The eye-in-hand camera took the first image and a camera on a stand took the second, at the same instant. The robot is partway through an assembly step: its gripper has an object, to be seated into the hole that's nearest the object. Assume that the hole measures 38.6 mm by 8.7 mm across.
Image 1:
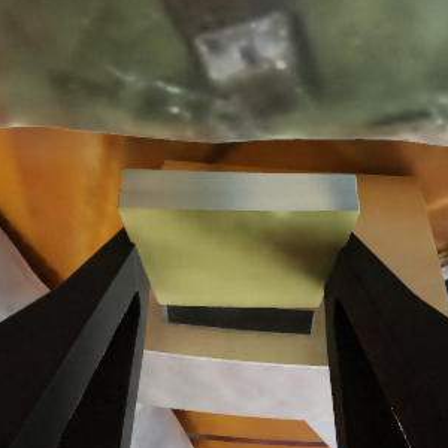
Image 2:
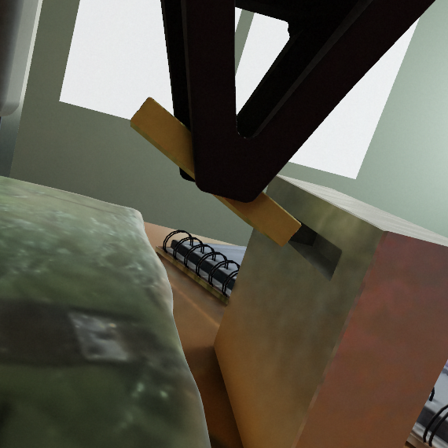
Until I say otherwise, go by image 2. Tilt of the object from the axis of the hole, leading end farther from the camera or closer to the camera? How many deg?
3 degrees farther

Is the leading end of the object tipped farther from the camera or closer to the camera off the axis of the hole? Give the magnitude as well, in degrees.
3 degrees farther

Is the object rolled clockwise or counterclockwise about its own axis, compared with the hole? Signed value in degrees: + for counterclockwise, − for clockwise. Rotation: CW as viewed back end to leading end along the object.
5

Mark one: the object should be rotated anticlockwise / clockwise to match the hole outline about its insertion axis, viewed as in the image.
clockwise

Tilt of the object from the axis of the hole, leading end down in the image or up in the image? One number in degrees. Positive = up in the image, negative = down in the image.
-24

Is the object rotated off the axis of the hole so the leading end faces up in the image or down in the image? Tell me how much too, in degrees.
24 degrees down

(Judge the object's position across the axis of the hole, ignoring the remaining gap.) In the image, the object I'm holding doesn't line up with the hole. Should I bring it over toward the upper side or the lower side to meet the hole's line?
lower

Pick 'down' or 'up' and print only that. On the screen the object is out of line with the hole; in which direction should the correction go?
down
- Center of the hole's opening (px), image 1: [237, 318]
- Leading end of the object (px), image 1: [238, 293]
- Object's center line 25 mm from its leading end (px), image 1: [239, 254]
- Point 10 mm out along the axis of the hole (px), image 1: [238, 291]
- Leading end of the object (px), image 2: [271, 224]
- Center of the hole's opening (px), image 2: [309, 244]
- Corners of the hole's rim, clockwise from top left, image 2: [293, 215], [342, 250], [330, 281], [284, 239]
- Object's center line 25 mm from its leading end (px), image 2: [207, 170]
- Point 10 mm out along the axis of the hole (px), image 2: [276, 235]
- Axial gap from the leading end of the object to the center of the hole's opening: 12.6 mm
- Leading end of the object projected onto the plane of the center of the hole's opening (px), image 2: [312, 234]
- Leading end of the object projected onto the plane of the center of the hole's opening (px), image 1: [238, 326]
